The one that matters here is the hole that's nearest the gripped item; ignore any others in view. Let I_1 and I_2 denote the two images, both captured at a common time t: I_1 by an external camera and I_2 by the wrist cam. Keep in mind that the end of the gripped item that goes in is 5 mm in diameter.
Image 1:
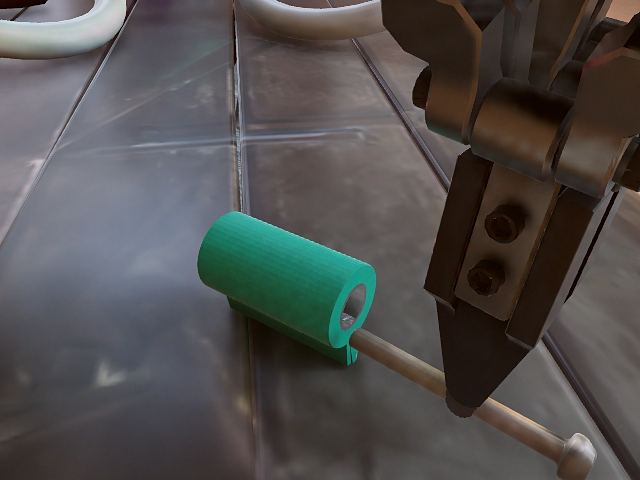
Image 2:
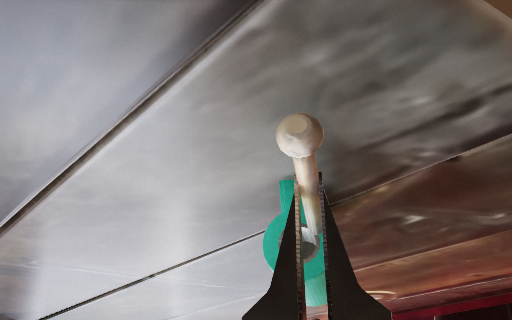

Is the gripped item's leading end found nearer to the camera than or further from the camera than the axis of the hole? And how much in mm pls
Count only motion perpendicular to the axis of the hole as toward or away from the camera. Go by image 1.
1.8 mm nearer
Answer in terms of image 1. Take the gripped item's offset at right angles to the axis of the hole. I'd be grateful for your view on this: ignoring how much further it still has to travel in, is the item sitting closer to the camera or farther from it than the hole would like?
closer
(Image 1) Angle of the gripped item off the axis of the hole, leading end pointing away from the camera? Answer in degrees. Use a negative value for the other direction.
-1
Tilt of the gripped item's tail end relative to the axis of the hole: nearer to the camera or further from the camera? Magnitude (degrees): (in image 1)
1° further
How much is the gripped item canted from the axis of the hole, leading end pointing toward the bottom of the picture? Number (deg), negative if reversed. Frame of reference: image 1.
-3
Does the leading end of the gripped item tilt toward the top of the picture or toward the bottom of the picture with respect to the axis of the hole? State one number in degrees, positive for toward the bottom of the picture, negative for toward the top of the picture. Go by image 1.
-3
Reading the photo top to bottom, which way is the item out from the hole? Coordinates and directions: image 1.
Toward the bottom
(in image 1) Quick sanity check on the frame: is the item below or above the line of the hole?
Below
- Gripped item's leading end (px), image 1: (353, 336)
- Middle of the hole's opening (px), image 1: (353, 306)
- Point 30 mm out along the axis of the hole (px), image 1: (472, 360)
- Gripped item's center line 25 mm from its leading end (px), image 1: (452, 390)
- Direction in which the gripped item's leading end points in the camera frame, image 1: [-0.81, -0.39, 0.45]
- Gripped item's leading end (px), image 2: (316, 227)
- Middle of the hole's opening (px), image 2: (299, 243)
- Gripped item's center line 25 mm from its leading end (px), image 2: (309, 189)
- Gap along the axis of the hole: 3.8 mm
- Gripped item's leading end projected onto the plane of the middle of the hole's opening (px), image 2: (317, 231)
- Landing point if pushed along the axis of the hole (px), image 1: (340, 329)
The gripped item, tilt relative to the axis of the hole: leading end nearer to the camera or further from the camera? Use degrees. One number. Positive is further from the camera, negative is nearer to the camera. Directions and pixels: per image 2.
-3
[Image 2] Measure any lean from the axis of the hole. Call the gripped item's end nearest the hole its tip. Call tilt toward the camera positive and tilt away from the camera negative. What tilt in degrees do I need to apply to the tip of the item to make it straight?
-3°
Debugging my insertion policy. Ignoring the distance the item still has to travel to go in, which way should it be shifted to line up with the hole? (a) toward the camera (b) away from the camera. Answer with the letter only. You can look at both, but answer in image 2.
a
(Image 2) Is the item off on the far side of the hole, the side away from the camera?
Yes
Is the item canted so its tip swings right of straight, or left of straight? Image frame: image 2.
Left
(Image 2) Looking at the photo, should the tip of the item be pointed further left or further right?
It should be pointed further right.
